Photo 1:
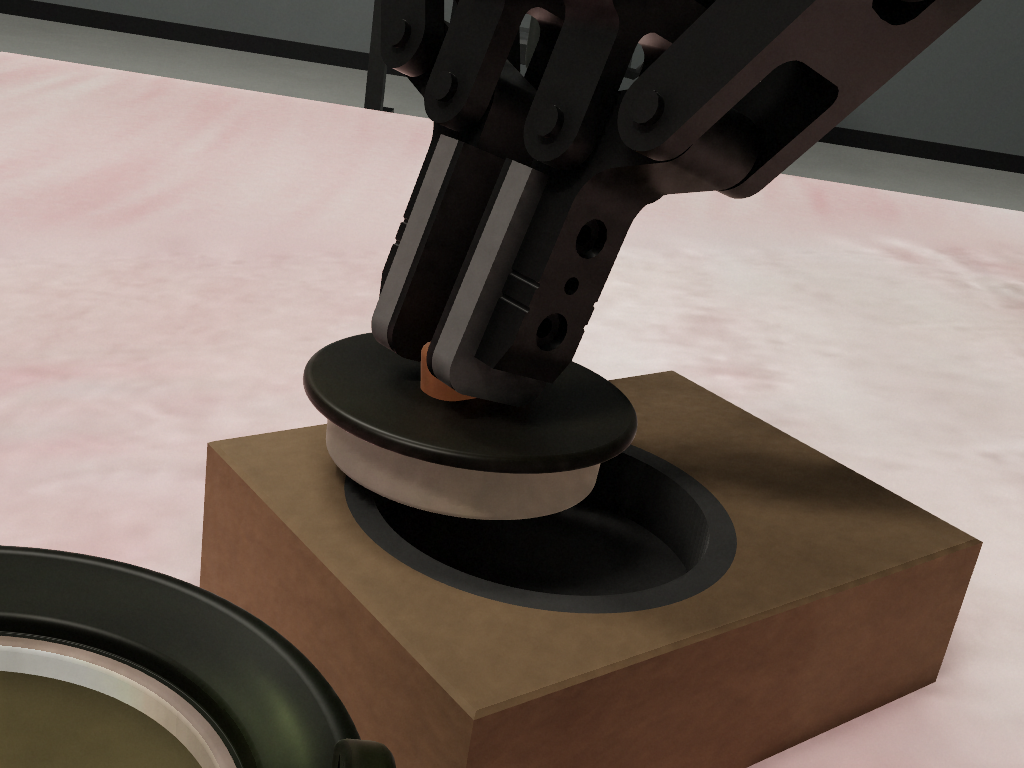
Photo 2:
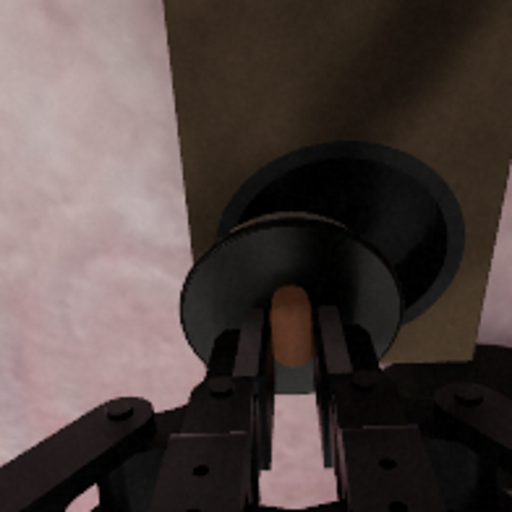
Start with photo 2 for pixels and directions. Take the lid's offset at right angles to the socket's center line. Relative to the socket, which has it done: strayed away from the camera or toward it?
away
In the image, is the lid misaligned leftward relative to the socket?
Yes
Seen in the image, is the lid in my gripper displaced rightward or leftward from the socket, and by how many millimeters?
Leftward, 14.8 mm
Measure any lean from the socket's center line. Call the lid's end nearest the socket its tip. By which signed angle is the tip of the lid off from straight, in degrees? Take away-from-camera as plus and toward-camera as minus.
+1.8°
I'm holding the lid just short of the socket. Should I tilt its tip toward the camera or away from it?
Toward the camera.
